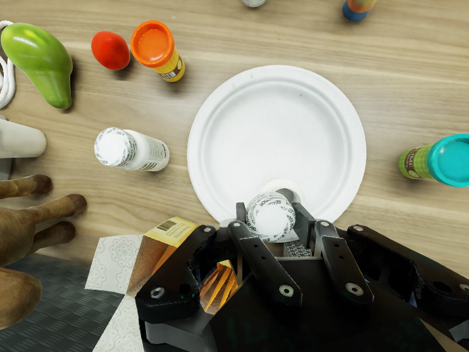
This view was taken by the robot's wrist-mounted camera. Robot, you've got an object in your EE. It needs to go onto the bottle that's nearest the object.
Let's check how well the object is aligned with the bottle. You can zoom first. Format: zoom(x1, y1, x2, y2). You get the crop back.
zoom(220, 150, 330, 260)
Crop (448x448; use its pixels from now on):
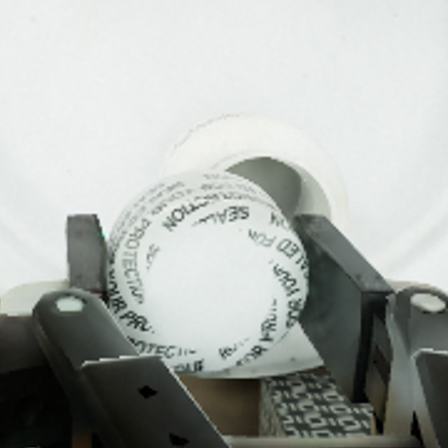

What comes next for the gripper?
Swing the object's back end 7 deg left and 18 deg toward the top of the picture, pivoting on its leading end. Shift the object 15 mm right and 5 mm toward the top of the picture. Then push it straight on.

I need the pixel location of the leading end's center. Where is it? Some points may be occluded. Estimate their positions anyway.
[196, 248]

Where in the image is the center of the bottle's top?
[265, 221]

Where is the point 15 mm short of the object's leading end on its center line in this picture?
[209, 285]

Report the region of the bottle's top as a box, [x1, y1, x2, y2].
[193, 150, 338, 291]

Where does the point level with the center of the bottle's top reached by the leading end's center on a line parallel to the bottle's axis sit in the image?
[195, 243]

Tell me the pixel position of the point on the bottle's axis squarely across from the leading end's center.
[269, 225]

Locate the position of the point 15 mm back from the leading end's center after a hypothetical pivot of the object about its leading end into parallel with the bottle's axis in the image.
[201, 263]
